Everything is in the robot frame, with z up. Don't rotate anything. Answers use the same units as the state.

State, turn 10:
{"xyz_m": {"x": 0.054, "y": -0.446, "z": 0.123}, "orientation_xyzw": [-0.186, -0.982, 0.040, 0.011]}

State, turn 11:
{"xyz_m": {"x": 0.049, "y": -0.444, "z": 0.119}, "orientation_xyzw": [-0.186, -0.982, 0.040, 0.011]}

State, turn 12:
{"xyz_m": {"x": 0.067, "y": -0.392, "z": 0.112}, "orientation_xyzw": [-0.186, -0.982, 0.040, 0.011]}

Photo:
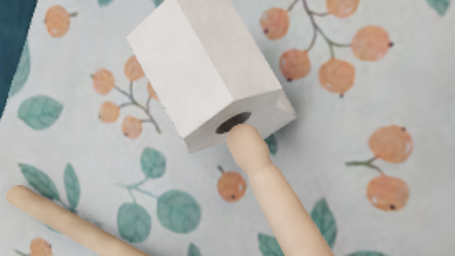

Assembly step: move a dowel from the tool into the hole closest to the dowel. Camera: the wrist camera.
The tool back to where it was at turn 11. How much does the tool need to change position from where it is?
{"x": -0.018, "y": -0.052, "z": 0.007}
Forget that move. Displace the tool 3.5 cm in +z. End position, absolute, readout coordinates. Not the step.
{"x": 0.067, "y": -0.392, "z": 0.147}
